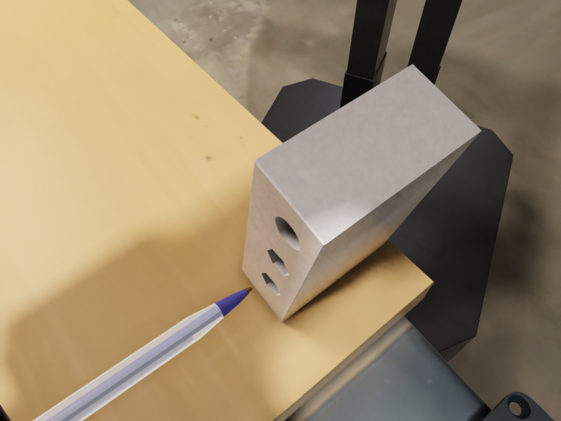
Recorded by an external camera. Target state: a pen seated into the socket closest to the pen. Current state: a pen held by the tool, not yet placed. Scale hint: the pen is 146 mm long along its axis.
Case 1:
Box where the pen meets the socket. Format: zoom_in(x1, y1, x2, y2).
zoom_in(160, 190, 310, 340)
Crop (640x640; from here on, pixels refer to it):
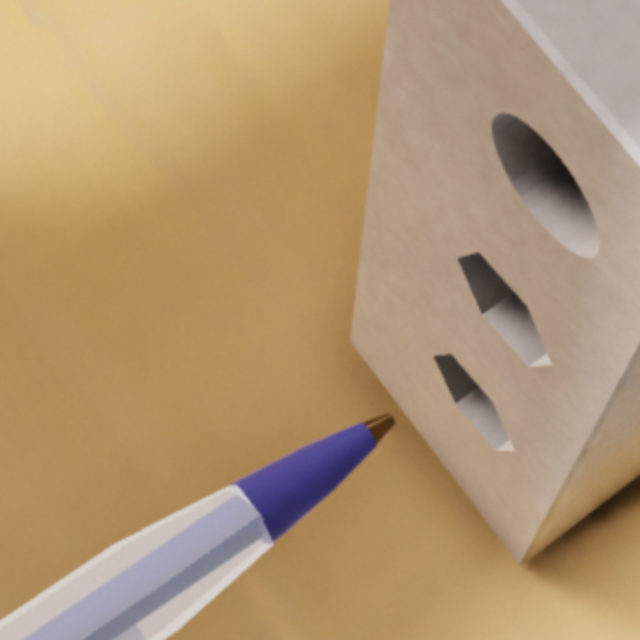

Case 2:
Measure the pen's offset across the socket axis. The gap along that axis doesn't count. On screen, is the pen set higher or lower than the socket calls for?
lower

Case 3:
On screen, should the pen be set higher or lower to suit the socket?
higher

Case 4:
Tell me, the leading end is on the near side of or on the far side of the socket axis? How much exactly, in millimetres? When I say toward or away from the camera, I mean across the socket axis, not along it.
4.5 mm to the far side

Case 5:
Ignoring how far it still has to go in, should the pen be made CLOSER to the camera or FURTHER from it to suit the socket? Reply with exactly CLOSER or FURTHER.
CLOSER

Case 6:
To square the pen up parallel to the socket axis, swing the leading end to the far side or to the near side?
Near side

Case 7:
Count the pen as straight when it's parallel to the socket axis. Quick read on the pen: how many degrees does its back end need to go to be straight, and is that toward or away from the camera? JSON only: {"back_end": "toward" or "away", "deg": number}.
{"back_end": "away", "deg": 4.4}
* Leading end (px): (393,417)
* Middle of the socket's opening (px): (503,310)
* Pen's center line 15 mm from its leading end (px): (228,530)
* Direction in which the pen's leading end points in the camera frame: [0.78, -0.48, 0.40]
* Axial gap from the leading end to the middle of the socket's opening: 10.6 mm
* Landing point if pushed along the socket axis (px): (503,337)
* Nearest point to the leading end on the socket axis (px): (390,391)
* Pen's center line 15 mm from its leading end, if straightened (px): (228,535)
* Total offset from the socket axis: 4.8 mm
